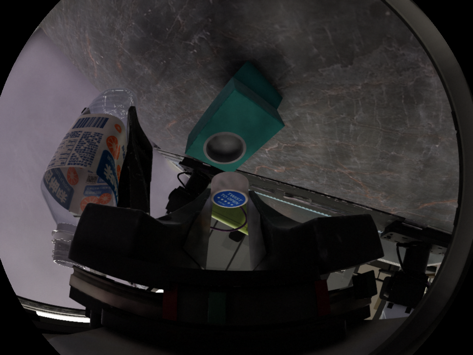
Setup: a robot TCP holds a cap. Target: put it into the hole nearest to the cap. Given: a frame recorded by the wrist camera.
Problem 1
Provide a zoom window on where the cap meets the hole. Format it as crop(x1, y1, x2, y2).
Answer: crop(180, 130, 280, 230)
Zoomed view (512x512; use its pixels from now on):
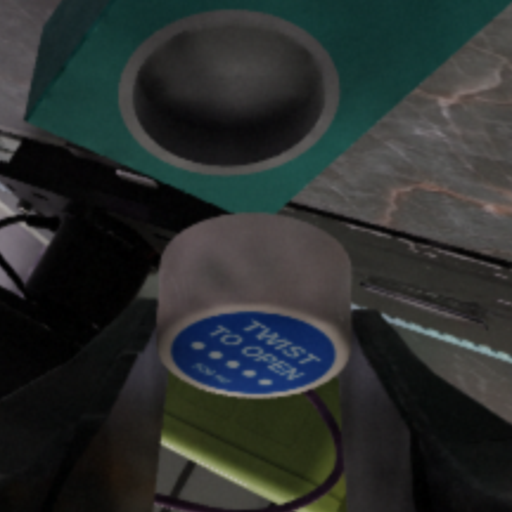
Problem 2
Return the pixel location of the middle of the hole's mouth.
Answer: (229, 99)
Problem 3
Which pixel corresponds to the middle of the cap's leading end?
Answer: (255, 272)
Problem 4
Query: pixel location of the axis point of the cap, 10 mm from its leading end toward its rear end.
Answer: (254, 324)
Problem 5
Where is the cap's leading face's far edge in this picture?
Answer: (258, 322)
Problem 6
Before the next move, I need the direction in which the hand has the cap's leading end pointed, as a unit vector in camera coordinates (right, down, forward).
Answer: [0.00, -0.80, 0.60]
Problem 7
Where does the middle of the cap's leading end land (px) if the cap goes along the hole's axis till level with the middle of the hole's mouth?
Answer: (247, 143)
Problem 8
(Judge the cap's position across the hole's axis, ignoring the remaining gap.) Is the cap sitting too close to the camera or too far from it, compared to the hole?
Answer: Too far
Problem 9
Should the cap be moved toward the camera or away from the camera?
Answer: toward the camera
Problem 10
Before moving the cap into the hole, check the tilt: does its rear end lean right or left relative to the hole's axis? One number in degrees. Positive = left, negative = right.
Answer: 4
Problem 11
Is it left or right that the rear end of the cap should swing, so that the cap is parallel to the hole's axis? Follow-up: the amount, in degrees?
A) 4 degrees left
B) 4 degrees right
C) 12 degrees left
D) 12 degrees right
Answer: B
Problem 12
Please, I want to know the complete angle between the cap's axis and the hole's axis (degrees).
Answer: 5
